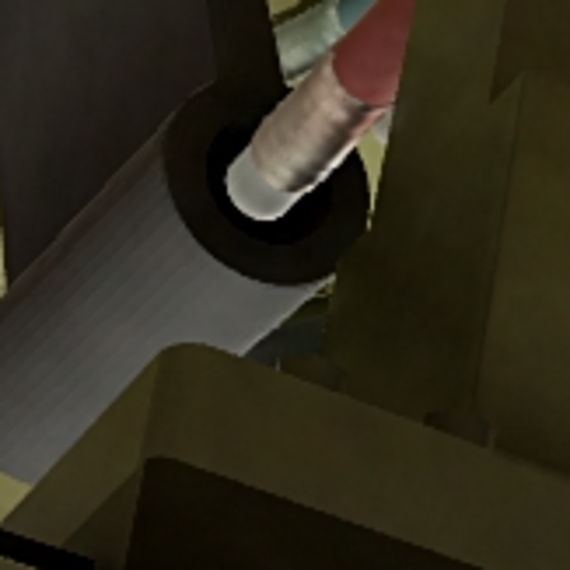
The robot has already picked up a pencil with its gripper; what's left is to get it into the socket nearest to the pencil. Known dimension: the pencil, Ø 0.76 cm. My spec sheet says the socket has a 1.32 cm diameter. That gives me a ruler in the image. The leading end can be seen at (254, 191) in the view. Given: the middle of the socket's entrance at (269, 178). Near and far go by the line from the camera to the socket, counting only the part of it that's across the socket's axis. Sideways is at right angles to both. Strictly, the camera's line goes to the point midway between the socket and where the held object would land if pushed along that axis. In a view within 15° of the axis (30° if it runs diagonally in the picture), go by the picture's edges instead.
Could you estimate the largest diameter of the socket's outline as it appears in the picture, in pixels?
139 px

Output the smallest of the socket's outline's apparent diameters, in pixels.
114 px

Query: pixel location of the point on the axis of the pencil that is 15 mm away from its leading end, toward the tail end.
(327, 113)

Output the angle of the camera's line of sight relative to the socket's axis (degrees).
36°

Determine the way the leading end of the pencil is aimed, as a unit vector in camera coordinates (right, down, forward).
[-0.49, 0.57, 0.66]

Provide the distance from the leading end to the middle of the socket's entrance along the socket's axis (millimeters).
2.7 mm

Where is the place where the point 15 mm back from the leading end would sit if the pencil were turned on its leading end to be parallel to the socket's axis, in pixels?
(326, 123)

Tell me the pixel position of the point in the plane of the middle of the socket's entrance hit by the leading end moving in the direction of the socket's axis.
(242, 203)

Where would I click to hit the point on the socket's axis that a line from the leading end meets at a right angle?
(282, 166)

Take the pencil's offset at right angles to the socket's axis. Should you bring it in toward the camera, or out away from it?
Out away from it

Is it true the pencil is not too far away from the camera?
Yes

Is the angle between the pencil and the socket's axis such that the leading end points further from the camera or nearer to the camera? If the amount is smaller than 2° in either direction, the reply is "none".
Nearer
